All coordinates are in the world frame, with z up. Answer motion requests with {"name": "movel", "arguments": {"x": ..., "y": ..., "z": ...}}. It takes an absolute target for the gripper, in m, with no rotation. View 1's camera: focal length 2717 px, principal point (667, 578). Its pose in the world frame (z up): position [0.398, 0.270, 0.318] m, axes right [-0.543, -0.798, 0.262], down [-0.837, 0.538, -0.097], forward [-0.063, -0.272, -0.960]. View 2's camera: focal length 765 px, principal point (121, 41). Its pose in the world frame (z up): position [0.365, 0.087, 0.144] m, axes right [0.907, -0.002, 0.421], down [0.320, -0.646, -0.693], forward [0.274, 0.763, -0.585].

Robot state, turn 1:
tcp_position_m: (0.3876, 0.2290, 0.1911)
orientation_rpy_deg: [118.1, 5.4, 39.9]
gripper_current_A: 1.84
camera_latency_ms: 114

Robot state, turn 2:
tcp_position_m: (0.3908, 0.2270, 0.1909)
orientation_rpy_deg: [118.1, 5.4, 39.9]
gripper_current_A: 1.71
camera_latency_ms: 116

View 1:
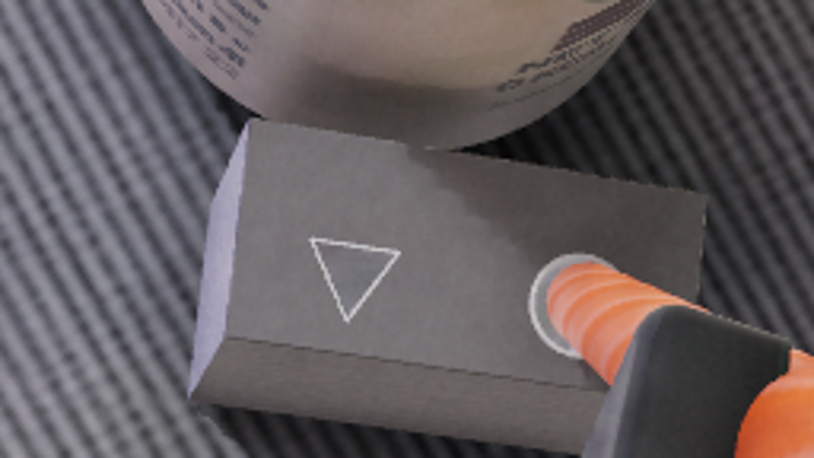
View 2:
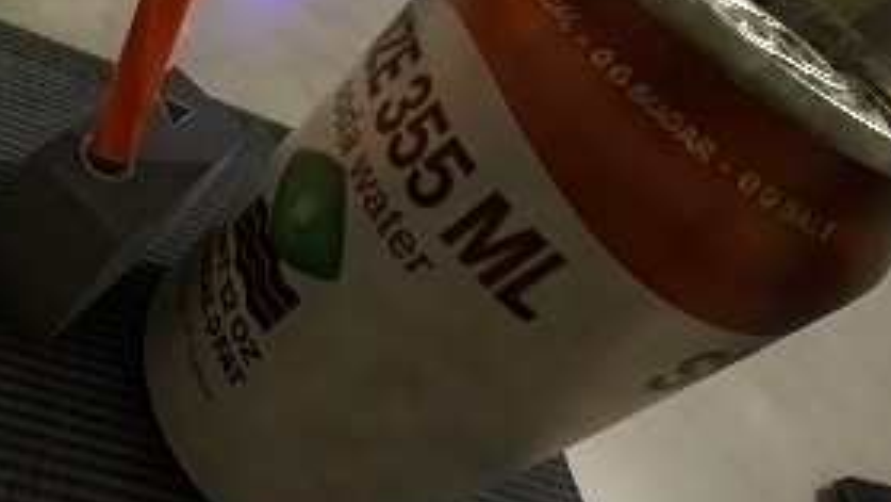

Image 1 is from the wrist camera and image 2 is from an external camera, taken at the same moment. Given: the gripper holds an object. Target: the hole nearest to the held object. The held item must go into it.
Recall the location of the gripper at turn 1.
(0.3876, 0.2290, 0.1911)
